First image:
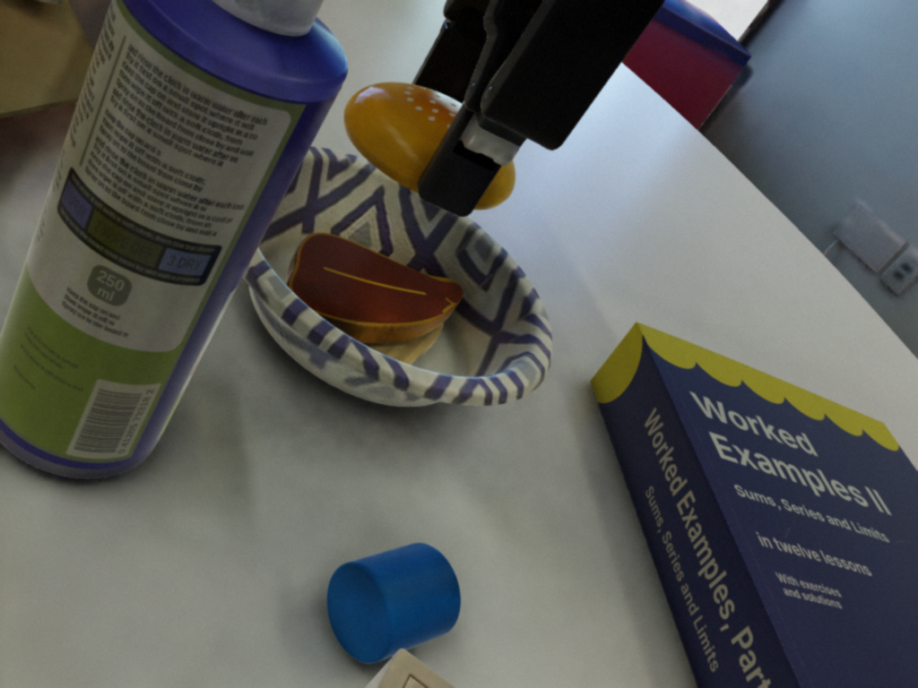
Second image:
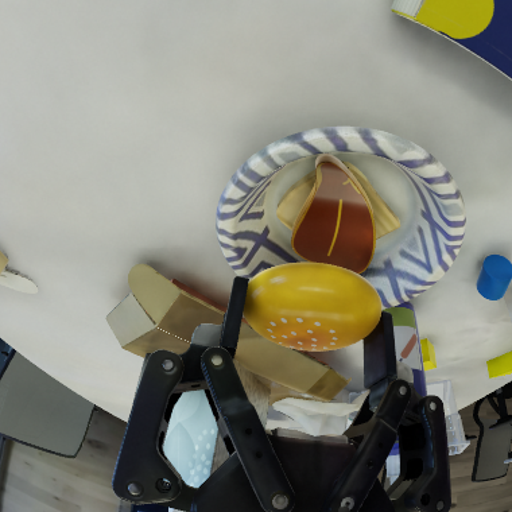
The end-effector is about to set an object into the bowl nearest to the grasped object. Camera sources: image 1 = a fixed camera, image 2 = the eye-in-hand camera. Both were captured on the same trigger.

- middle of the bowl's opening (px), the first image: (398, 257)
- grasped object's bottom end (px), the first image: (425, 157)
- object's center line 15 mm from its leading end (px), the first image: (442, 125)
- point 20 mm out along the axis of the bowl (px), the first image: (422, 219)
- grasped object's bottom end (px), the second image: (311, 301)
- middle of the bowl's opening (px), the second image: (342, 249)
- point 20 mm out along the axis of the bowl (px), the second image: (343, 276)
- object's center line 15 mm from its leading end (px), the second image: (309, 327)
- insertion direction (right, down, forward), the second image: [0.08, -0.84, 0.53]
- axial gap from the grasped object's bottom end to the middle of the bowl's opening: 3.70 cm
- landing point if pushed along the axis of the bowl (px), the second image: (313, 250)
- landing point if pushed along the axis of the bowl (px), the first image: (383, 229)
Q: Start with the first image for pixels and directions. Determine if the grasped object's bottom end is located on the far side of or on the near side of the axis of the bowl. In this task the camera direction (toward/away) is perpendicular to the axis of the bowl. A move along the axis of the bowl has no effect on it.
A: far side
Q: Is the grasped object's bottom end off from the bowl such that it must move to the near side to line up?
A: yes
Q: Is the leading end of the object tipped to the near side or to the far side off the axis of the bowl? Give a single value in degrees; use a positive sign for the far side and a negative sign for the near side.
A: 1
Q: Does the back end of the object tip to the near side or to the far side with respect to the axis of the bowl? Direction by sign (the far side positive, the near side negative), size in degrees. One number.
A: -1
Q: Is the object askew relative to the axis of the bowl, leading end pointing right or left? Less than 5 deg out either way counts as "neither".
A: neither
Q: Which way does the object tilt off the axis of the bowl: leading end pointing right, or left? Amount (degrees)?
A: 4 deg right
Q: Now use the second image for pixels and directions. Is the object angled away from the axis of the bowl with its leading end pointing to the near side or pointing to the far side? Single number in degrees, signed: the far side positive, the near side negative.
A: -3
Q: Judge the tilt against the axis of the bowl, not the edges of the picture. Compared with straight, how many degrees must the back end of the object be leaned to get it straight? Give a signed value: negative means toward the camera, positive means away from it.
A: -3°
